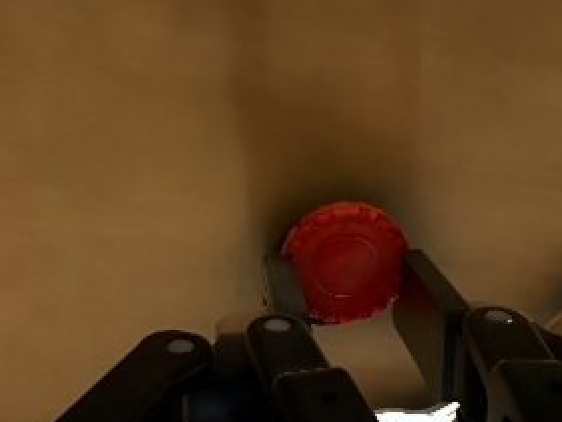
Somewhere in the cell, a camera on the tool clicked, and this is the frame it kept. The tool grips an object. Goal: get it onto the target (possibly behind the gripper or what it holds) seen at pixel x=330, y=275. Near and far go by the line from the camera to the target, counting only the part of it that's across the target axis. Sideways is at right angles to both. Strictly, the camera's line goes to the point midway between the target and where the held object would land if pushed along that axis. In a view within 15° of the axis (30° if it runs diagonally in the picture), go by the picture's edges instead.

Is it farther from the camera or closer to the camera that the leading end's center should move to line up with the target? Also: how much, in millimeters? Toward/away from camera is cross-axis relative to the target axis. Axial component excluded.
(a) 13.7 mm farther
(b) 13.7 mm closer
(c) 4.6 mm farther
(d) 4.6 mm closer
c
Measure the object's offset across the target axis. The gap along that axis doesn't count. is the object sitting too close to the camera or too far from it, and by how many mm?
too close to the camera, 4.6 mm
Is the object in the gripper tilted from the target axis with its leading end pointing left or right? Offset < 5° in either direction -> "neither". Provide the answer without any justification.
neither
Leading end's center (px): (342, 259)
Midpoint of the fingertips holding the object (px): (341, 284)
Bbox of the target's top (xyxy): [270, 218, 390, 327]
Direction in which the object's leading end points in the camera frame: [-0.04, -0.32, 0.95]
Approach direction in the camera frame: [-0.07, -0.37, 0.93]
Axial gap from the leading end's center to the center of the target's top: 3.1 mm
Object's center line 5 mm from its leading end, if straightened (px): (346, 268)
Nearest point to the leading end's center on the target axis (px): (333, 280)
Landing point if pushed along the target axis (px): (339, 253)
